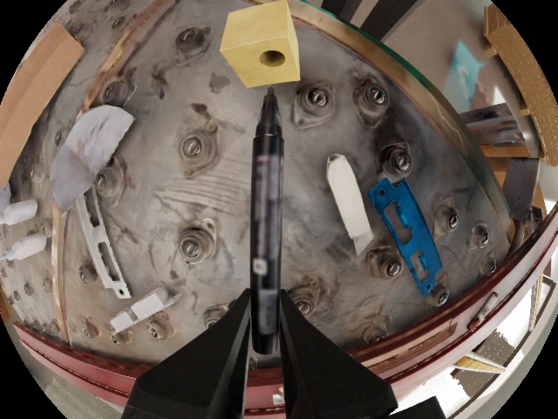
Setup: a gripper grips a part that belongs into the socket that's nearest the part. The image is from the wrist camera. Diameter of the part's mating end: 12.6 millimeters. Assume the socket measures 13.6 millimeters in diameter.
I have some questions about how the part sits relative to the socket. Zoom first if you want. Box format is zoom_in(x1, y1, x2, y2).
zoom_in(200, 10, 350, 160)
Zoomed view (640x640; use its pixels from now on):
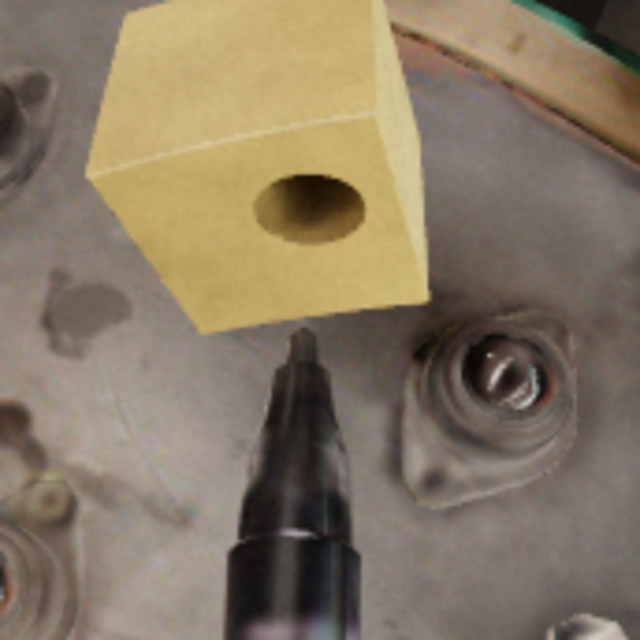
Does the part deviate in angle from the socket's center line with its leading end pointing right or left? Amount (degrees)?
1° right
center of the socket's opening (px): (309, 210)
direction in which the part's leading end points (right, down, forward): [0.02, -1.00, -0.02]
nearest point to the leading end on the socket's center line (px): (307, 294)
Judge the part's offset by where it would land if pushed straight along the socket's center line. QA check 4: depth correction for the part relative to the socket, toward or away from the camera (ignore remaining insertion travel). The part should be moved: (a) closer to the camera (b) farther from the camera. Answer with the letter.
a
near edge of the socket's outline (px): (311, 173)
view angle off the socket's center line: 46°
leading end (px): (303, 329)
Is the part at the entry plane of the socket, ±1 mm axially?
no
